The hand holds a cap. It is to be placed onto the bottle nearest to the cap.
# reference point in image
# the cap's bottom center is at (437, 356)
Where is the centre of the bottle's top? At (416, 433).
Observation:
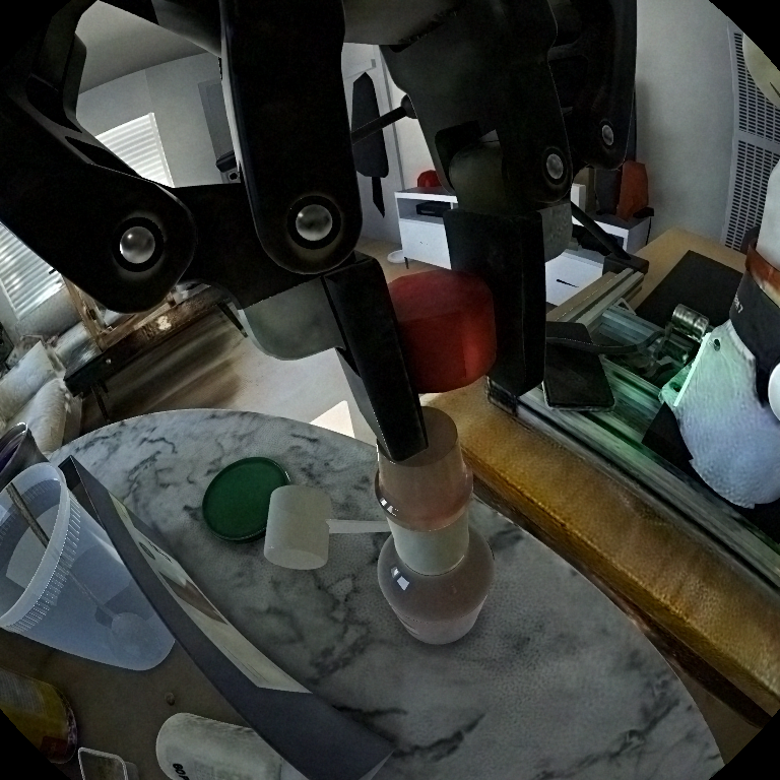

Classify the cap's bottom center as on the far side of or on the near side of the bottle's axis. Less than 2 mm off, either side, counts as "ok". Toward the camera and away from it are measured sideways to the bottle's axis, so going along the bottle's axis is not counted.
far side

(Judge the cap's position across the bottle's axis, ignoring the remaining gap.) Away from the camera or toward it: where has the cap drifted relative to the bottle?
Away from it

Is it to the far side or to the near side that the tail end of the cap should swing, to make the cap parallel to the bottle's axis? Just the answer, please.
near side

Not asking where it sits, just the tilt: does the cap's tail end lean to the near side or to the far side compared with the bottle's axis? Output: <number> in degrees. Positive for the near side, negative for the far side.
-3

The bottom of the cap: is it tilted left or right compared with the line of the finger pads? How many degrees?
0°

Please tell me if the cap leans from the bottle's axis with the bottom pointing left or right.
right

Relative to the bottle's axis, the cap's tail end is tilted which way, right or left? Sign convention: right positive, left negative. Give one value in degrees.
-5
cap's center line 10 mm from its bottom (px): (429, 313)
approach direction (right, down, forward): [0.15, 0.75, 0.65]
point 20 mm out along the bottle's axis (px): (405, 361)

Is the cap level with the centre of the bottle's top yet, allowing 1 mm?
no
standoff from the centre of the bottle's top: 15 mm
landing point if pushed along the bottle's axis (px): (441, 407)
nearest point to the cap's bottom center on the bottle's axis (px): (408, 381)
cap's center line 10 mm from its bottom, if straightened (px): (433, 313)
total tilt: 6°
